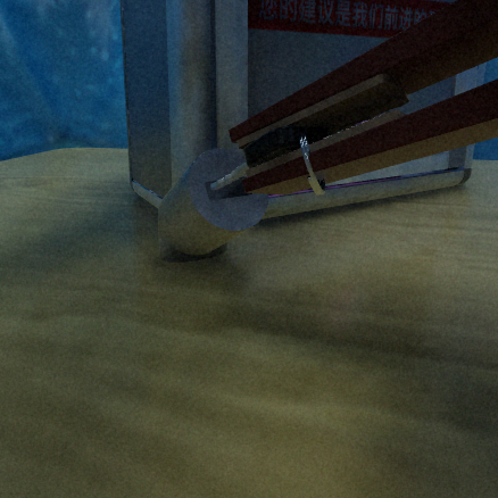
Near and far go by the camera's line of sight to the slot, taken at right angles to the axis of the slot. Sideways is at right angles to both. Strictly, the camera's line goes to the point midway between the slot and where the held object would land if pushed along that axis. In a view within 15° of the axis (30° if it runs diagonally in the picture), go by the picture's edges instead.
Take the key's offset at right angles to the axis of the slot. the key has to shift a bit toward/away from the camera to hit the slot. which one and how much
away, 6.9 mm
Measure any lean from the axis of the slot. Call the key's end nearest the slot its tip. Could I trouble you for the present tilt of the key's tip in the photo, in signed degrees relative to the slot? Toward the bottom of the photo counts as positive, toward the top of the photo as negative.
-9°
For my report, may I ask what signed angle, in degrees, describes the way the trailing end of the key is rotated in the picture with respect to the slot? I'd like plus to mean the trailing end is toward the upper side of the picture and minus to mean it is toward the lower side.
-9°
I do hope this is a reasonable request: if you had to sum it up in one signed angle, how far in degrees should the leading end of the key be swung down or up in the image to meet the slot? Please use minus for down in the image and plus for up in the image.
-9°
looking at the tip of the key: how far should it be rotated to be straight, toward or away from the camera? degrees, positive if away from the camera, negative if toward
+9°
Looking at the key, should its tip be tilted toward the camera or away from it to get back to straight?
away
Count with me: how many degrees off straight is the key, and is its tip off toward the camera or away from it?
9 degrees, toward the camera.
